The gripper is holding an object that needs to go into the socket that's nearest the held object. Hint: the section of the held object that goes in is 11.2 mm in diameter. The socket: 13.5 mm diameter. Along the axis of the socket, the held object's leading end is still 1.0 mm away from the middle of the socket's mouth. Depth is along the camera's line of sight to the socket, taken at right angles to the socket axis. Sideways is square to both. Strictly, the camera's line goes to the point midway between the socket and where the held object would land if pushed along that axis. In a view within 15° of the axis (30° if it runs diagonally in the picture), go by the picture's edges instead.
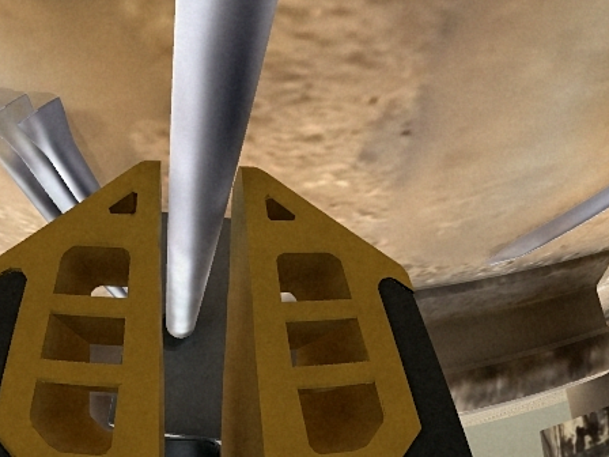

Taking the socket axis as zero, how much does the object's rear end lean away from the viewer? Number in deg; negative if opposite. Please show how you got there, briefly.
Leading end at (180, 324)
50 mm back along its center line: (185, 292)
If it were straight, that would be at (163, 278)
The difference has a component of 20.1 px toward the viewer
At about 2.92 px/mm, that's 20.1 / 2.92 = 6.9 mm
Its rear end leans asin(6.9 / 50) = 8° that way, so its leading end points away from the viewer
Answer: -8
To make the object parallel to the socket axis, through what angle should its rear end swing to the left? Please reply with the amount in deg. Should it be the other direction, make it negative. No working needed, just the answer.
5
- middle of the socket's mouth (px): (172, 331)
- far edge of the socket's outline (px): (166, 316)
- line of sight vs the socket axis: 18 deg
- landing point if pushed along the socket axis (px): (180, 325)
